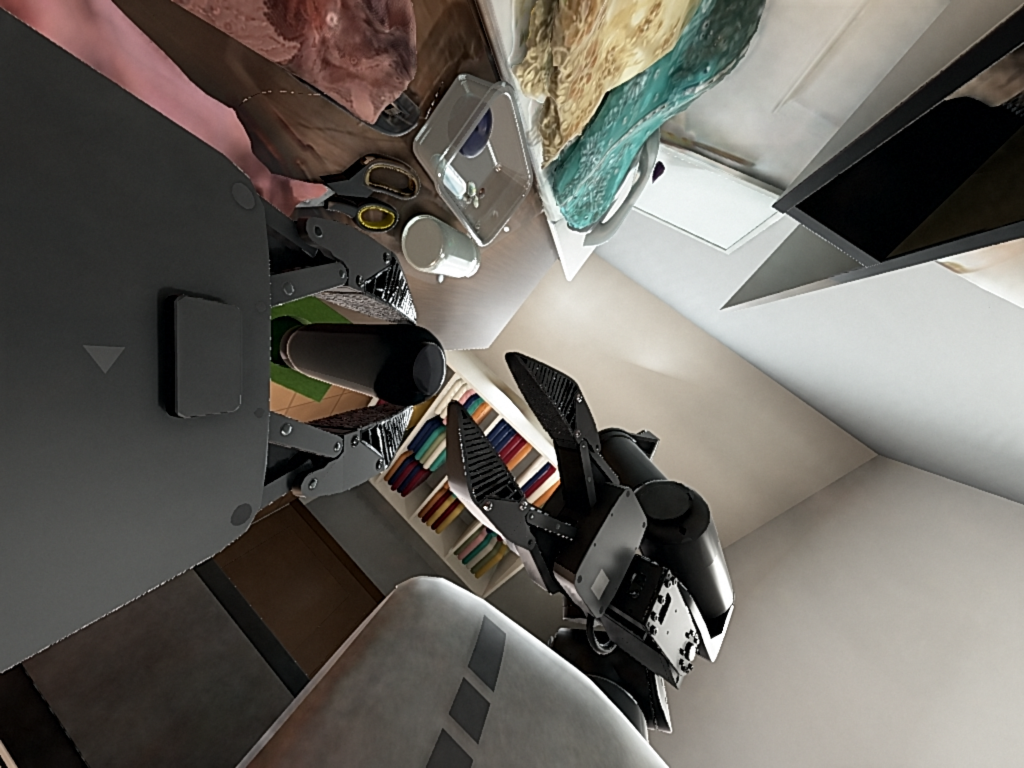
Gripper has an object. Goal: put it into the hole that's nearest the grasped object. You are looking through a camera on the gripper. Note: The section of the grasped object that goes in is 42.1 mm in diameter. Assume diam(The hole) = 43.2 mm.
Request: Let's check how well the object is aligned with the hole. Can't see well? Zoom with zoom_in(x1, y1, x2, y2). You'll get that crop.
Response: zoom_in(250, 170, 520, 440)
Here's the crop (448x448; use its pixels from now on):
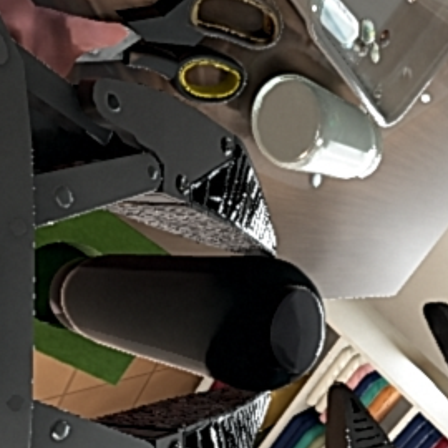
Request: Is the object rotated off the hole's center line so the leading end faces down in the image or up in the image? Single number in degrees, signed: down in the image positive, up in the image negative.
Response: -2
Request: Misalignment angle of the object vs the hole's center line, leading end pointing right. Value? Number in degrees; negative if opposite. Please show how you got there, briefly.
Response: Leading end at [93, 296]
50 mm back along its center line: [157, 306]
If it were straight, that would be at [132, 304]
The difference has a component of 25.5 px right
At about 2.62 px/mm, that's 25.5 / 2.62 = 9.7 mm
Its rear end leans asin(9.7 / 50) = 11° that way, so its leading end points left
Answer: -11
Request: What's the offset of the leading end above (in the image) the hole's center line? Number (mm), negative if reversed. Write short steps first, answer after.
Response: Leading end at [93, 296], hole at [71, 286]
Gap along the axis ≈ 23.1 mm
Pushed straight in, it lands at [79, 292]
Its miss has a component of 7.1 px down in the image
Scale that way ≈ 2.04 px/mm
Offset = 7.1 / 2.04 = 3.5 mm
Answer: -3.5
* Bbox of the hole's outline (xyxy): [15, 241, 120, 329]
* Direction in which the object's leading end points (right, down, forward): [-0.87, -0.15, 0.48]
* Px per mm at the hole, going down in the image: 2.1
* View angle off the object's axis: 27 deg
